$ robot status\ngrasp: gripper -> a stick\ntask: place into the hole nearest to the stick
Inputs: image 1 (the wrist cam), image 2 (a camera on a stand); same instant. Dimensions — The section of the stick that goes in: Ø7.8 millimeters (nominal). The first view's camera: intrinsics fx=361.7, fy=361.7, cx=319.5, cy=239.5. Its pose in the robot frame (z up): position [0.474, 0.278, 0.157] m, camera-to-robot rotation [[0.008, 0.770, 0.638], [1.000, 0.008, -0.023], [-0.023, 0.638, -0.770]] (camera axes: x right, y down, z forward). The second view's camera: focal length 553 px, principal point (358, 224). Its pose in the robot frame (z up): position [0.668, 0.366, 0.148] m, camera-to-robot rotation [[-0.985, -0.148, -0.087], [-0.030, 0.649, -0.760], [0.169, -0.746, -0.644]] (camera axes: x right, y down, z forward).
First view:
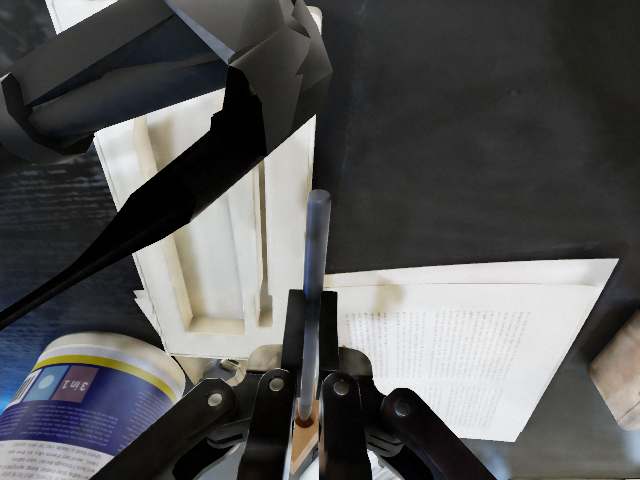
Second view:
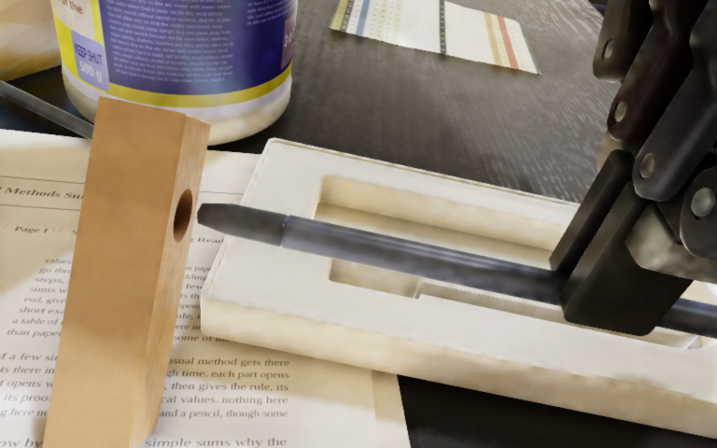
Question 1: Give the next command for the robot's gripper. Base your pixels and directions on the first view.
It's lined up and straight, so slide it straight in.
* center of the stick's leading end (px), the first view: (304, 416)
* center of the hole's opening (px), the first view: (304, 416)
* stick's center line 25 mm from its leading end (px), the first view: (305, 395)
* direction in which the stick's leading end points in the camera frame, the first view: [-0.06, 0.78, 0.62]
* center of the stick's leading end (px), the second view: (196, 212)
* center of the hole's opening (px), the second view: (183, 215)
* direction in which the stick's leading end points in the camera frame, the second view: [-0.98, -0.21, -0.05]
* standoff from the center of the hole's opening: 0.32 cm
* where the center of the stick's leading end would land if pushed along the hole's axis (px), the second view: (183, 209)
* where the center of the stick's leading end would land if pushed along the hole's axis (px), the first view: (304, 419)
